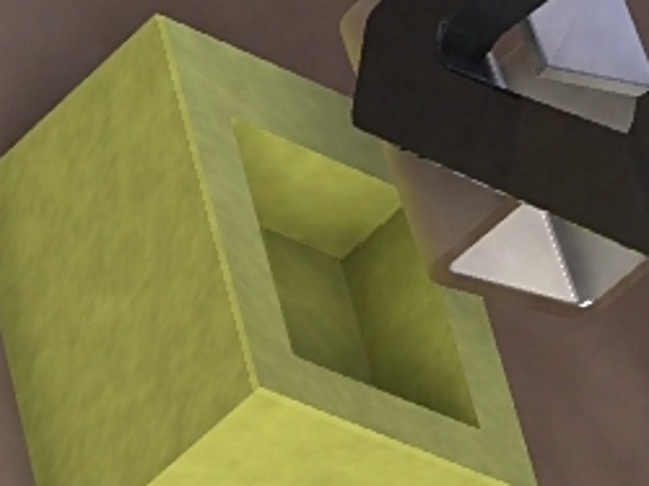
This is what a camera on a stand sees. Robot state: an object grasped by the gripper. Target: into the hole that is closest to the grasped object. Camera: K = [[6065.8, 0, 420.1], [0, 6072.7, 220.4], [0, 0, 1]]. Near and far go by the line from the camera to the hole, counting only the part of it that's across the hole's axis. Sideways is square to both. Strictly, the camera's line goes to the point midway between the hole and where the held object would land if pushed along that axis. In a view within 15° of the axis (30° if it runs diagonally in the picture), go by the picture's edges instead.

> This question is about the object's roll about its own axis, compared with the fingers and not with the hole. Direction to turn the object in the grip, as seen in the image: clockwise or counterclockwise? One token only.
clockwise
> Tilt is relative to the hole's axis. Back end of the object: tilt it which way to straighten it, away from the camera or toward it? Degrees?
Away from the camera, 2°
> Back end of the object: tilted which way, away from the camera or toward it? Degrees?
Toward the camera, 2°
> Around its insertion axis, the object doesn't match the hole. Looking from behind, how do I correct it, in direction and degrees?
Clockwise by 8°
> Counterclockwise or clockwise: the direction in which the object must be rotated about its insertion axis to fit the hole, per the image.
clockwise
